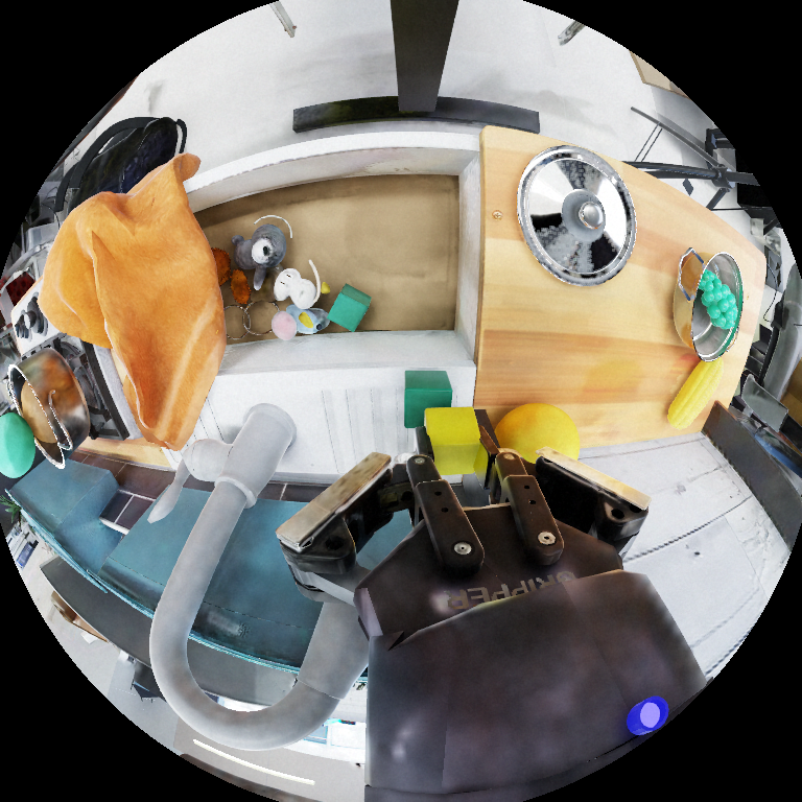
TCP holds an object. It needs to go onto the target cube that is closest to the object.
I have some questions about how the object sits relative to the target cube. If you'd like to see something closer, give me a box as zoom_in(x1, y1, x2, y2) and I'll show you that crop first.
zoom_in(390, 350, 530, 490)
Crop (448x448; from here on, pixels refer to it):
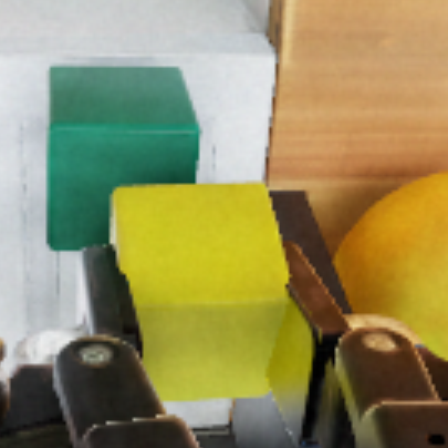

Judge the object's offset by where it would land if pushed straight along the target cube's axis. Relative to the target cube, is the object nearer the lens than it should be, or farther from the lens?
Farther

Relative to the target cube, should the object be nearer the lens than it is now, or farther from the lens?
Nearer

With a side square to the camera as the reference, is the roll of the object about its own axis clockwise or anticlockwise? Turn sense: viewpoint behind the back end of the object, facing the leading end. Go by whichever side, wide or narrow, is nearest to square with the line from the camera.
Clockwise

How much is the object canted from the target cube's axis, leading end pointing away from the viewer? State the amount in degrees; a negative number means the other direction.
-10

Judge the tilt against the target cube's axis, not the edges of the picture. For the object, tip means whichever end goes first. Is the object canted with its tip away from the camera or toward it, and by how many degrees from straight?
Tip toward the camera, 10°

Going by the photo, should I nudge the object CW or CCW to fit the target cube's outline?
Nudge it 2° CW.

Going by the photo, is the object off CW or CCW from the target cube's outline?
It's off 2° CCW.
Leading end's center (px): (183, 236)
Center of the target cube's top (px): (122, 194)
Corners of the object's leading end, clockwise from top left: (112, 182), (266, 177), (246, 282), (108, 288)
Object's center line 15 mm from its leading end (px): (193, 294)
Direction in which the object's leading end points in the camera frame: [-0.01, -0.67, 0.75]
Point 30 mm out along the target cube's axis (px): (135, 293)
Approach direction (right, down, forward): [0.01, -0.52, 0.85]
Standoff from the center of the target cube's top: 5.0 mm
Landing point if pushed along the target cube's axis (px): (180, 221)
